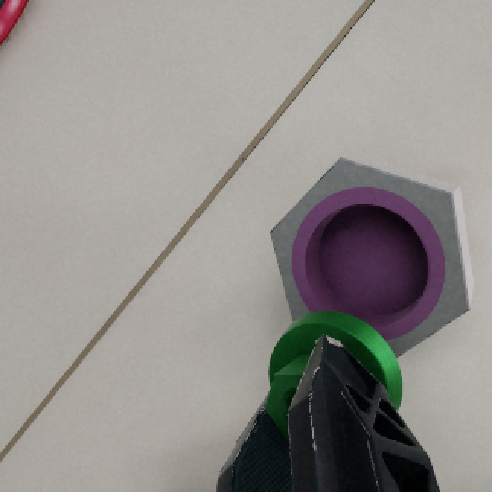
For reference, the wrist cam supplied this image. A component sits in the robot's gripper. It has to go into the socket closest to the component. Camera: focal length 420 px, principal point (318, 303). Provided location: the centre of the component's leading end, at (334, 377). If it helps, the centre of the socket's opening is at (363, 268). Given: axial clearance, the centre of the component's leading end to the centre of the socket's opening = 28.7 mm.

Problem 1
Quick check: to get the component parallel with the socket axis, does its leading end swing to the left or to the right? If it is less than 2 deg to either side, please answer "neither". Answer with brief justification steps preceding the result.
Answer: Leading end at (334, 377)
10 mm back along its center line: (320, 390)
If it were straight, that would be at (323, 393)
The difference has a component of 2.6 px to the left
At about 3.39 px/mm, that's 2.6 / 3.39 = 0.8 mm
Its tail end leans asin(0.8 / 10) = 5° that way, so its leading end points to the right
Answer: Left
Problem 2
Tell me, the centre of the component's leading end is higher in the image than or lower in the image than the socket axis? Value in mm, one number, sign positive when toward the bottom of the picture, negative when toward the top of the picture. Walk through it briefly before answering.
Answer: Leading end at (334, 377), socket at (363, 268)
Gap along the axis ≈ 28.7 mm
Pushed straight in, it lands at (360, 340)
Its miss has a component of 71.4 px toward the bottom of the picture
Scale that way ≈ 2.67 px/mm
Offset = 71.4 / 2.67 = 26.7 mm
Answer: 26.7
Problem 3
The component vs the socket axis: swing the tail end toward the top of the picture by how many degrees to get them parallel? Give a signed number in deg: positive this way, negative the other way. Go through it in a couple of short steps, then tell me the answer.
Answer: Leading end at (334, 377)
10 mm back along its center line: (320, 390)
If it were straight, that would be at (323, 393)
The difference has a component of 2.3 px toward the top of the picture
At about 3.1 px/mm, that's 2.3 / 3.1 = 0.7 mm
Its tail end leans asin(0.7 / 10) = 4° that way, so its leading end points toward the bottom of the picture
Answer: -4
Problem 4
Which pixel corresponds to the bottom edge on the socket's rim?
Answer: (361, 327)
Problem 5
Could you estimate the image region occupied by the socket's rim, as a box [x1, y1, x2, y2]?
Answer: [305, 203, 428, 327]
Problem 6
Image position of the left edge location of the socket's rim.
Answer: (305, 263)
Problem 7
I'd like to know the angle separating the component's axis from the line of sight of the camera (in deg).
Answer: 33
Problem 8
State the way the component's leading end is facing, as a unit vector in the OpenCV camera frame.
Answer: [0.43, -0.23, 0.87]
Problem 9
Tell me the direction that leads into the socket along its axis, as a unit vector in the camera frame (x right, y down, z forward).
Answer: [0.36, -0.31, 0.88]
